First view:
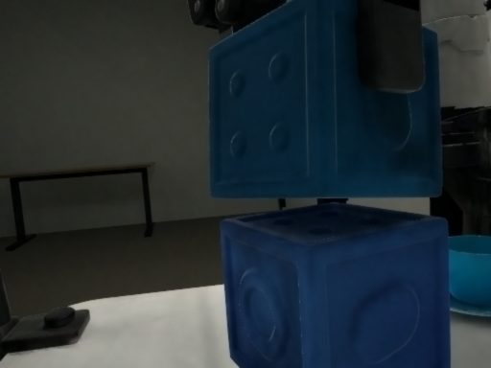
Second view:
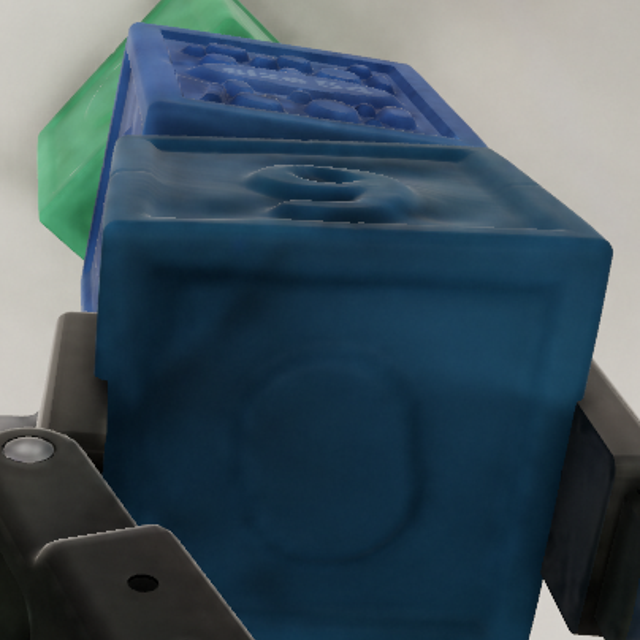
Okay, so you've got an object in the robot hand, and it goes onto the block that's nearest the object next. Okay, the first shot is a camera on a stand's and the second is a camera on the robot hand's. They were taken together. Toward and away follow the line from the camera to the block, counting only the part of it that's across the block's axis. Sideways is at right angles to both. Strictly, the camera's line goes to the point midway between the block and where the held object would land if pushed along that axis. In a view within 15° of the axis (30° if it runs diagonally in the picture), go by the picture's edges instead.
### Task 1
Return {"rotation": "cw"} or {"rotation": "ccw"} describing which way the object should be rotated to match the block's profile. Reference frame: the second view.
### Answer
{"rotation": "cw"}
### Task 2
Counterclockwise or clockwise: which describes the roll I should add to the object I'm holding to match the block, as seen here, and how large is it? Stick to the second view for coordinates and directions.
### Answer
Clockwise, 8°.
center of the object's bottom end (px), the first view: (320, 198)
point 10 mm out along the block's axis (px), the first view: (322, 188)
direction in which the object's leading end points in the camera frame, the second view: [0.08, -0.40, 0.91]
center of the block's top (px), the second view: (282, 294)
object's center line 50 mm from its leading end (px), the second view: (325, 447)
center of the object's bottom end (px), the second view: (283, 315)
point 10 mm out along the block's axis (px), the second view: (292, 322)
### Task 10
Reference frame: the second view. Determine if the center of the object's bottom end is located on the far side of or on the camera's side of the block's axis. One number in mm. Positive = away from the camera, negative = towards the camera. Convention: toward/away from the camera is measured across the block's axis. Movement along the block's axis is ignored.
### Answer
0.2
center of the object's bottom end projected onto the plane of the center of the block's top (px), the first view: (321, 218)
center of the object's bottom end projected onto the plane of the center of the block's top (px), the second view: (277, 297)
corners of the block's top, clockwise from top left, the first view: (217, 219), (334, 200), (450, 216), (306, 248)
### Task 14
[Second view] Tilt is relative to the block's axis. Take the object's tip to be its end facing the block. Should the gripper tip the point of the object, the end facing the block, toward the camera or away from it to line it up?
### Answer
Toward the camera
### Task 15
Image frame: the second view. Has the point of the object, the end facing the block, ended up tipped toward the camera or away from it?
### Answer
Away from it
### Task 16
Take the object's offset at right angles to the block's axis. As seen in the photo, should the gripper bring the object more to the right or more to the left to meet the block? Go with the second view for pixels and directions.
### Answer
It should bring it more to the right.
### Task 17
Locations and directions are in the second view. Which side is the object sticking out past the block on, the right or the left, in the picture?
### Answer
left
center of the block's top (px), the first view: (324, 218)
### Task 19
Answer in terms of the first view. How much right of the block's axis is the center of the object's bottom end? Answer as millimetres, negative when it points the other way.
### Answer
-0.9
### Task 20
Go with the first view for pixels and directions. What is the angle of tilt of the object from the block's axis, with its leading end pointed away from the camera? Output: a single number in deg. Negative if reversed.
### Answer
-8
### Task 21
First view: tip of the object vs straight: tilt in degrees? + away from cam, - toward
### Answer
-8°
